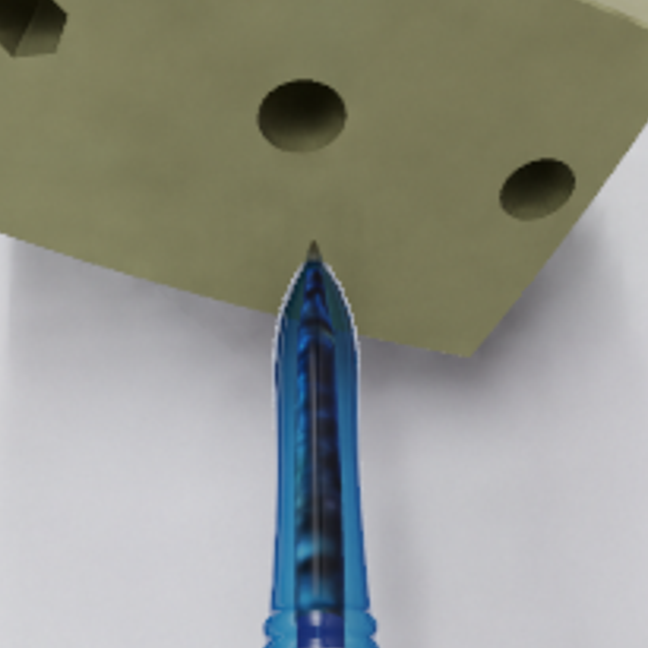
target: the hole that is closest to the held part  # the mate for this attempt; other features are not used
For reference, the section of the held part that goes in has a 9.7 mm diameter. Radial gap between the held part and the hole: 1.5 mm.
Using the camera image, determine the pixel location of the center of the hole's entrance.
[302, 117]
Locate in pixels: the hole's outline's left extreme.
[257, 122]
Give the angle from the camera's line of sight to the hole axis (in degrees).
35 deg
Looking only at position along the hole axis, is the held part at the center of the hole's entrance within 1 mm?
No
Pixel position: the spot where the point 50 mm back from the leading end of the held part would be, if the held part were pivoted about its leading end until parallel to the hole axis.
[352, 603]
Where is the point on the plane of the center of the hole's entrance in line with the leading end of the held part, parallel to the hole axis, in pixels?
[304, 155]
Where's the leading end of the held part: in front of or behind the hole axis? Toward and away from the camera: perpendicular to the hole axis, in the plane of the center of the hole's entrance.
Behind
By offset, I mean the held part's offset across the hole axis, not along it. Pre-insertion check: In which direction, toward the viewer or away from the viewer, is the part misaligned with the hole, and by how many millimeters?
Away from the viewer, 6.8 mm
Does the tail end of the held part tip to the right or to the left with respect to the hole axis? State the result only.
Left
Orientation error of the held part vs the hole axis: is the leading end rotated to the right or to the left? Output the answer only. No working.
Right
